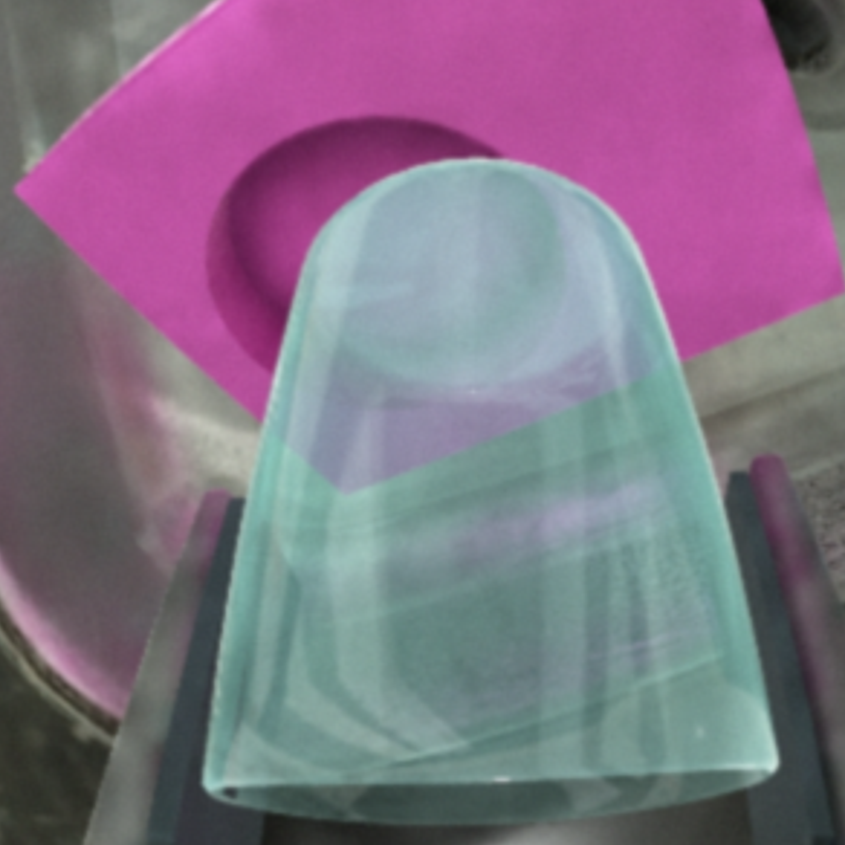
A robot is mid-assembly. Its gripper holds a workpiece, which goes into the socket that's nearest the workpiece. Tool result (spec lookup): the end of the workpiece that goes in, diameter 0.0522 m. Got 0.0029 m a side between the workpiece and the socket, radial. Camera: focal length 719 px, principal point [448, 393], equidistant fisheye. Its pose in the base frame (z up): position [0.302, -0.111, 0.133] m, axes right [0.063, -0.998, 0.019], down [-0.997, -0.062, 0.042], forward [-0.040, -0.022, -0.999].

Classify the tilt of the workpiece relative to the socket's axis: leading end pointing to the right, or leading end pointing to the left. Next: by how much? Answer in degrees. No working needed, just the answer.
1 deg left
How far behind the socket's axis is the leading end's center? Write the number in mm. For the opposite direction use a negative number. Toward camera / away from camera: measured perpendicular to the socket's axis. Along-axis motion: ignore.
-3.8
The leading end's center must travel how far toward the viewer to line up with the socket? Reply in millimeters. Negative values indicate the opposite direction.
-3.8
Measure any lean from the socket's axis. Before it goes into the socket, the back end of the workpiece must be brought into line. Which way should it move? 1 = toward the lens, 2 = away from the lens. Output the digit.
1
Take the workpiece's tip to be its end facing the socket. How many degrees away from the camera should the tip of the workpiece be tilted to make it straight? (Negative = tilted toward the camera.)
7°
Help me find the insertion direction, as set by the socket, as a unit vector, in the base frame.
[0.68, 0.03, -0.73]
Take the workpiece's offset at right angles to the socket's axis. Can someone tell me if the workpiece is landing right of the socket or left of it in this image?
It's landing right of it.
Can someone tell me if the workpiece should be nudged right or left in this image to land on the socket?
It should be nudged left.
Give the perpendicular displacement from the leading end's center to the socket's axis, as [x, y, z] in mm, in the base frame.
[-3.2, 13.7, -2.4]
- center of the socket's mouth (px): [383, 284]
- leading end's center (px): [473, 292]
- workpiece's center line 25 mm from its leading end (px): [479, 430]
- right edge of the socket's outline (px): [564, 291]
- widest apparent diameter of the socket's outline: 361 px
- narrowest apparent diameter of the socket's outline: 292 px
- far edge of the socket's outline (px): [386, 410]
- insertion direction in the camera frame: [0.00, -0.71, 0.70]
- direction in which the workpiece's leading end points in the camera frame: [-0.01, -0.79, 0.61]
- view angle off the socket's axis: 37 deg
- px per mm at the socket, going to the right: 6.3
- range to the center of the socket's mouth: 11.5 cm
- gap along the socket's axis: 6.2 mm
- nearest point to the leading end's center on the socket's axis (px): [381, 308]
